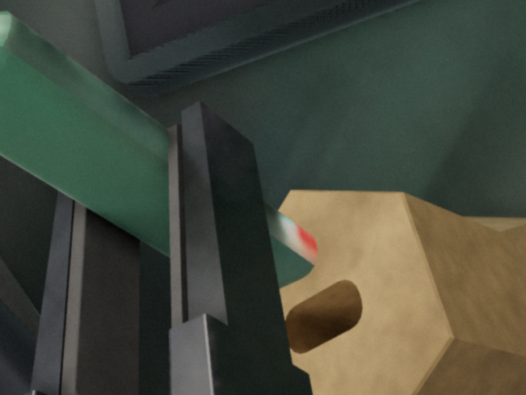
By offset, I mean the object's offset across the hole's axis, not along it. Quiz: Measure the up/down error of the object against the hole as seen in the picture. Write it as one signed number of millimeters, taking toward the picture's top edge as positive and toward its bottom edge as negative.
+7.1 mm

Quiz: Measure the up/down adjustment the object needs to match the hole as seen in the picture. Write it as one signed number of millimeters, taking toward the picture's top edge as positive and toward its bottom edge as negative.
-7.1 mm

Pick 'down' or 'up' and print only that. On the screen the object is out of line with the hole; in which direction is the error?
up

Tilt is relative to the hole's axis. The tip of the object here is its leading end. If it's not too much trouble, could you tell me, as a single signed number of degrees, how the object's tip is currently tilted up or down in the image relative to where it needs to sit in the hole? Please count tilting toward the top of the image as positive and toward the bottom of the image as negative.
-12.1°

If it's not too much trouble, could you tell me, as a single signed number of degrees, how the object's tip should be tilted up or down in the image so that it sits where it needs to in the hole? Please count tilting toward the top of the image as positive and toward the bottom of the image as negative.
+12.1°

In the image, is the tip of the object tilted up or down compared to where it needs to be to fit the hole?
down

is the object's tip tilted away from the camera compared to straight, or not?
yes

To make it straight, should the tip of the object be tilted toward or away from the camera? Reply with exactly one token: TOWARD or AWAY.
TOWARD

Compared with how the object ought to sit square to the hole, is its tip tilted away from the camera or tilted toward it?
Away from the camera
